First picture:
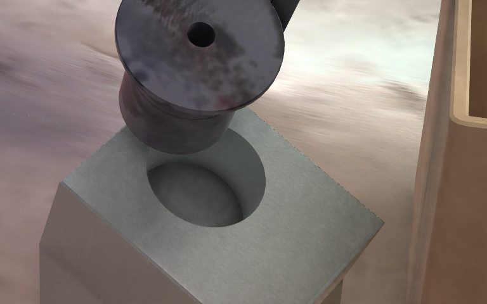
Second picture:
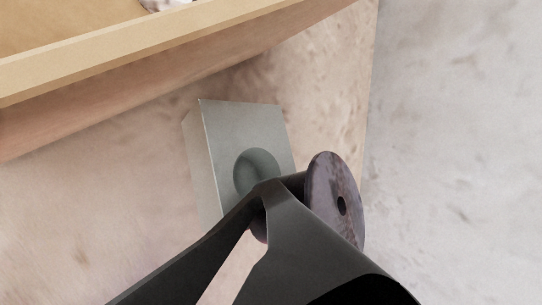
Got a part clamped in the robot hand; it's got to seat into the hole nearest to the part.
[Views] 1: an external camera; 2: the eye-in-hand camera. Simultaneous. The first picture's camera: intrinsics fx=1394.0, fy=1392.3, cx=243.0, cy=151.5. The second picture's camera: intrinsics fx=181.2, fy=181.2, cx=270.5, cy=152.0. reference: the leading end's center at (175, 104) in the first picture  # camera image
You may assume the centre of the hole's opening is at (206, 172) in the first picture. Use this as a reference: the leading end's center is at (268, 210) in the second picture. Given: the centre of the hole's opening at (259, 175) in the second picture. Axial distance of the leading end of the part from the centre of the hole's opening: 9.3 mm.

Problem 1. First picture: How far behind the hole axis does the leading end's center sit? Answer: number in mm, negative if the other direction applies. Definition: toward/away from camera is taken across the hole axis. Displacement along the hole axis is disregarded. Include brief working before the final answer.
The first picture: leading end at (175, 104), hole at (206, 172)
The second picture: leading end at (268, 210), hole at (259, 175)
Let g be the gap along the axis, d the offset away from the first picture's camera, and s the offset to the right in the first picture
s ≈ -17.4 mm
In the first picture it looks 14.5 mm out along the axis: 0.55 g + 0.83 d + 0.03 s = 14.5
In the second picture it looks 1.3 mm out along the axis: 0.58 g - 0.76 d - 0.28 s = 1.3
Solving: g = 9.4 mm, d = 11.9 mm
So: +11.9
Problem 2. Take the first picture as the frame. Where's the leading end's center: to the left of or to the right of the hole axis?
Left
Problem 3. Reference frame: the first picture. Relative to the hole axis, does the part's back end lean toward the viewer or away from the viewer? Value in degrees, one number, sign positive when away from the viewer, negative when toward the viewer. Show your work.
If it were straight, the part would be seen about 36° from end-on
It's seen about 28° from end-on
Its back end leans 36 - 28 = 8° toward the viewer, so its leading end points away from the viewer
So: -8
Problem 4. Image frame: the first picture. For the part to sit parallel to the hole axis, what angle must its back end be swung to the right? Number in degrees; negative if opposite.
+1
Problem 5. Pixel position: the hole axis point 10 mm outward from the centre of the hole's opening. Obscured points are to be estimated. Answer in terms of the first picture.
(214, 156)
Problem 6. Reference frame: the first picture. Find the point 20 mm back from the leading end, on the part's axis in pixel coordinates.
(186, 73)
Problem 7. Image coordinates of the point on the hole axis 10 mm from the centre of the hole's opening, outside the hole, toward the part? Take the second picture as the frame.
(268, 173)
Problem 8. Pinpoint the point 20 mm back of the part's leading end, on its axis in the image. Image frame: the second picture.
(296, 208)
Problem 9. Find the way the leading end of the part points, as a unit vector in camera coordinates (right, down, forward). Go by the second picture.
[-0.71, 0.25, 0.66]
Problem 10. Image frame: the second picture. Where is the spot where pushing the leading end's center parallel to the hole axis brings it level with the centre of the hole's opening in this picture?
(259, 209)
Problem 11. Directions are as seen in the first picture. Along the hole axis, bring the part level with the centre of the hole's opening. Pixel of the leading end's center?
(168, 120)
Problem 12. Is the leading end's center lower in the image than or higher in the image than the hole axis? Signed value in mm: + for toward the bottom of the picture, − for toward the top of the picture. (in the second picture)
+21.0
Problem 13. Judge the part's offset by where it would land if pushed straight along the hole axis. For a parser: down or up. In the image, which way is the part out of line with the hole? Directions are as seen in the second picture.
down
